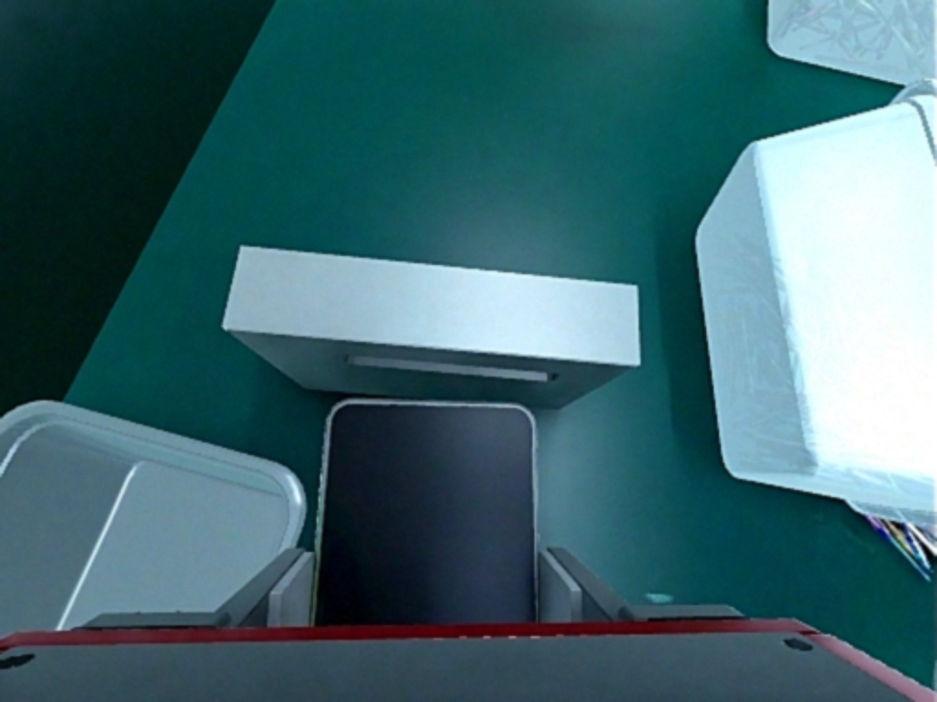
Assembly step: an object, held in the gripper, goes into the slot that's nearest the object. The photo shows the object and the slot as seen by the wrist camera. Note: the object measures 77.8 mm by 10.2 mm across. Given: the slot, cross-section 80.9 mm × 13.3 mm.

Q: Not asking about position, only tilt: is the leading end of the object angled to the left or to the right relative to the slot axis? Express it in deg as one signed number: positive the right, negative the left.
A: -3

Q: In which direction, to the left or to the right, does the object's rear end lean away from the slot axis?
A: Right

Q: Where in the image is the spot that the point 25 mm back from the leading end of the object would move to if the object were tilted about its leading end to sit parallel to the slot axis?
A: [427, 468]

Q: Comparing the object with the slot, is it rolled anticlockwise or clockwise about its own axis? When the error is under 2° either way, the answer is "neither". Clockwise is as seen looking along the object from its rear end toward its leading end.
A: neither

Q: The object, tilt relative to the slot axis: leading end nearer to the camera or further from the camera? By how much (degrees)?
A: 2° nearer

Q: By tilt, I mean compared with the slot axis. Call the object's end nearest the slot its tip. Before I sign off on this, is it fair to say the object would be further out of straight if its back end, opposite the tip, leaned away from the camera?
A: Yes

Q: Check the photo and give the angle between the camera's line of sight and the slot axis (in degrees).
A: 76

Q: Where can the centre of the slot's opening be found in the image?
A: [451, 368]

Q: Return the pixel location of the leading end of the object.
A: [433, 400]

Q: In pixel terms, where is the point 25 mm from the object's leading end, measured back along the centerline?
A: [431, 468]

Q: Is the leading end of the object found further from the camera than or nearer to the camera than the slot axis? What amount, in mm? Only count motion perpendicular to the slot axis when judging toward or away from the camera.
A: Can't tell exactly from this view: probably between 1 mm nearer and 11 mm further. I'd look again from closer, or from another side.

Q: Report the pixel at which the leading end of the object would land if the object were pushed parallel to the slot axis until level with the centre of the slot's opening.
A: [436, 370]

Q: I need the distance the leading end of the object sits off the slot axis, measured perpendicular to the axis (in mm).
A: 8
